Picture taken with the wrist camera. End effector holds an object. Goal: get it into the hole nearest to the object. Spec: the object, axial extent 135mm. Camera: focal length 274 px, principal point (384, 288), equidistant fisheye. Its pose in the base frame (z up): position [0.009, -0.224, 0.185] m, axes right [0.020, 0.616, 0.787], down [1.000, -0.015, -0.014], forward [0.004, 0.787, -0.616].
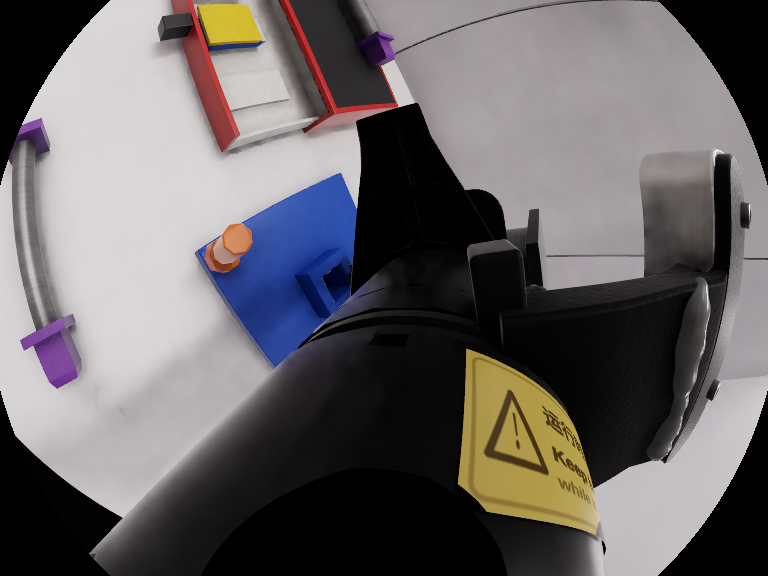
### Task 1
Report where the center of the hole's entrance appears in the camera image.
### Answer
(338, 282)

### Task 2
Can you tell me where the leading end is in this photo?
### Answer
(355, 278)

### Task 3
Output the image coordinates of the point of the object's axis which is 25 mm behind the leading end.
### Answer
(380, 276)

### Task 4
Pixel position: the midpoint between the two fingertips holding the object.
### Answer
(451, 266)

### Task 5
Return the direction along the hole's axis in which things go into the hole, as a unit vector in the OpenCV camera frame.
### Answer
[-0.79, 0.01, 0.62]

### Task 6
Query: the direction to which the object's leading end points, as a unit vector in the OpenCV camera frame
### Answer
[-0.79, 0.04, 0.61]

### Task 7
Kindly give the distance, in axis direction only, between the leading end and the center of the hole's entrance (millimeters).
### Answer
7.6

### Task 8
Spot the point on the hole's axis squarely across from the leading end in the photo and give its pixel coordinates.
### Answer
(344, 281)

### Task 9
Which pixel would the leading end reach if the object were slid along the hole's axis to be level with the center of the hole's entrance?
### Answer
(348, 279)

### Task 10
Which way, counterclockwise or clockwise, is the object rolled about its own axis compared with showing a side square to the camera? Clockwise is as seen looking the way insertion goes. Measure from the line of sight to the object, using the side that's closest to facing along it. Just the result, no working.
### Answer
counterclockwise

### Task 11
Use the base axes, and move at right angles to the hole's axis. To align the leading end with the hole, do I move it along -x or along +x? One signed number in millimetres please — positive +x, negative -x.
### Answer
+2.5

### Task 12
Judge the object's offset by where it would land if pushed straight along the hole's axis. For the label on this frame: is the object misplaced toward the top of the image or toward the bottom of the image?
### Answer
Top

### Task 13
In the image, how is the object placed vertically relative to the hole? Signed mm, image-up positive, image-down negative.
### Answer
+2.1 mm

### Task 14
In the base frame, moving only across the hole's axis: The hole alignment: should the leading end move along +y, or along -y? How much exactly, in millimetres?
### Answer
10.8 mm -y

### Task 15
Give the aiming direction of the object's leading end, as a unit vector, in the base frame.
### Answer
[0.03, -0.01, -1.00]

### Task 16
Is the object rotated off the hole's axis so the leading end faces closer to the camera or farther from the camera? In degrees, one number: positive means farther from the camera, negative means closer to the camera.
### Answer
-1

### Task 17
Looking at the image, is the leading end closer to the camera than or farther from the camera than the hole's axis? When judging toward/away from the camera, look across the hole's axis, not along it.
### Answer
farther

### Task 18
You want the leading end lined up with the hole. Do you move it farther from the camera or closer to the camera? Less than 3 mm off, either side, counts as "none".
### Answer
closer

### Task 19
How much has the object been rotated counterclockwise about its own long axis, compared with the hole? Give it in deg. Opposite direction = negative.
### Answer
-1

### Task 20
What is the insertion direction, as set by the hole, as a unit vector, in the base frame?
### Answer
[0.00, 0.00, -1.00]
